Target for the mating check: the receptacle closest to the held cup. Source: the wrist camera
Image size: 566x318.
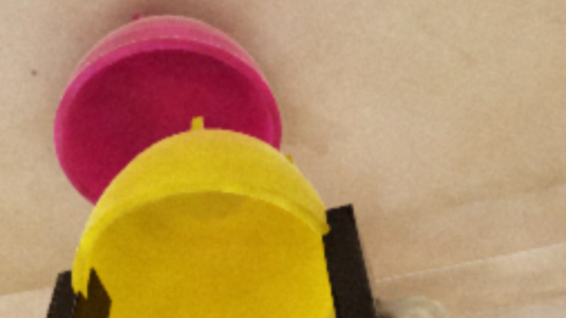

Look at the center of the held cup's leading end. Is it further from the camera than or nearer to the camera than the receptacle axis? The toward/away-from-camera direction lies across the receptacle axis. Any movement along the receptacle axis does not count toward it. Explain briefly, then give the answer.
Leading end at (211,188), receptacle at (169,142)
Gap along the axis ≈ 10.2 mm
Pushed straight in, it lands at (209,164)
Its miss has a component of 24.9 px further from the camera
Scale that way ≈ 3.08 px/mm
Offset = 24.9 / 3.08 = 8.1 mm
=> further

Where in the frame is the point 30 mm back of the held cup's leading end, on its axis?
(210,275)

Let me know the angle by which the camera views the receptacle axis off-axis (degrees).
35°

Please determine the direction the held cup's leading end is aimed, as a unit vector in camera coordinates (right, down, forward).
[0.00, -0.56, 0.83]
